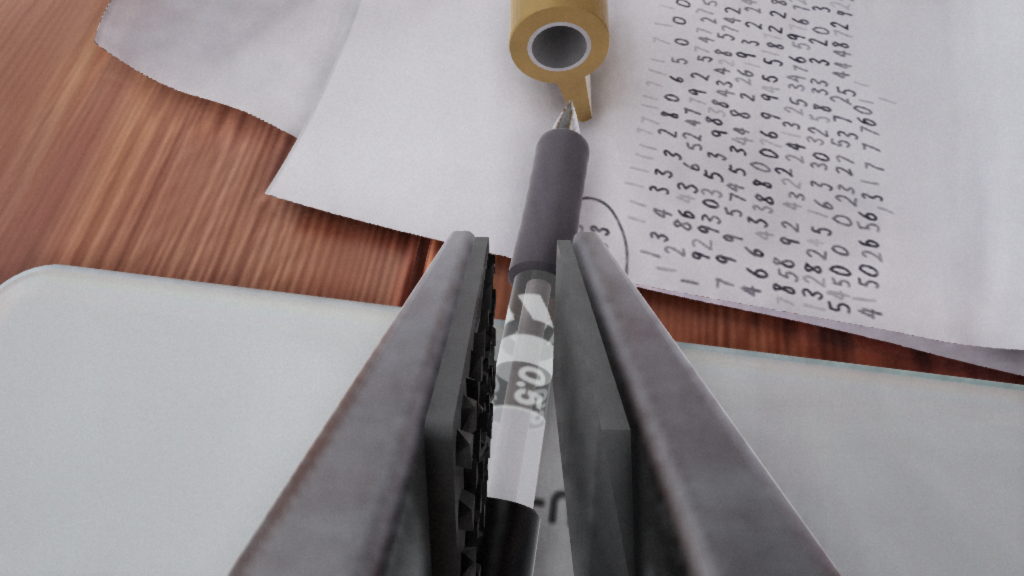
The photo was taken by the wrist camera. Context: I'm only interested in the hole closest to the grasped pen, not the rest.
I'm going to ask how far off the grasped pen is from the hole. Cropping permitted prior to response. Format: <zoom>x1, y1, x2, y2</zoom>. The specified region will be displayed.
<zoom>450, 0, 770, 320</zoom>
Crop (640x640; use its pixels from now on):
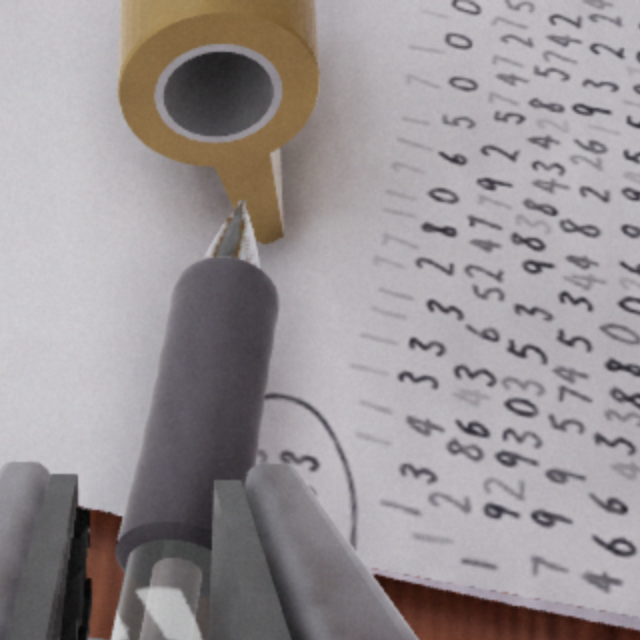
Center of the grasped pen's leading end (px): x=242, y=201
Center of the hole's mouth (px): x=218, y=96
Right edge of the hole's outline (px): x=273, y=92
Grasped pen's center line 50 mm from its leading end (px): x=182, y=540
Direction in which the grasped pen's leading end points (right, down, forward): [0.17, -0.82, 0.55]
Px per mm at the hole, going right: 8.7
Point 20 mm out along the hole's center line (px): x=220, y=235
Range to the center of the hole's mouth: 14.1 cm

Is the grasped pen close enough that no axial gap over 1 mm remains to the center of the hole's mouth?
No
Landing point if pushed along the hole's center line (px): x=240, y=138

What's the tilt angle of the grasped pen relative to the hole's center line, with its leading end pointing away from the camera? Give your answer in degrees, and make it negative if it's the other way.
+12

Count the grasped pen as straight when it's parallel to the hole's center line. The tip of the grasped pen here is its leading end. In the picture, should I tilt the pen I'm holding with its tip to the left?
Yes

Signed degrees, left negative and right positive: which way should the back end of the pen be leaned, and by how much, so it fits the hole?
+7°

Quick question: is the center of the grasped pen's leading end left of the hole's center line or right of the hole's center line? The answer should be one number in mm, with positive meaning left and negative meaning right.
-2.6

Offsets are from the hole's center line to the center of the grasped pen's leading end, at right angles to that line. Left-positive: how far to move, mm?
2.6 mm

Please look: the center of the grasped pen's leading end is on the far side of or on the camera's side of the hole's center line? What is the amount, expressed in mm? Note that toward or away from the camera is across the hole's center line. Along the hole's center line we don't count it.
Far side, 6.9 mm
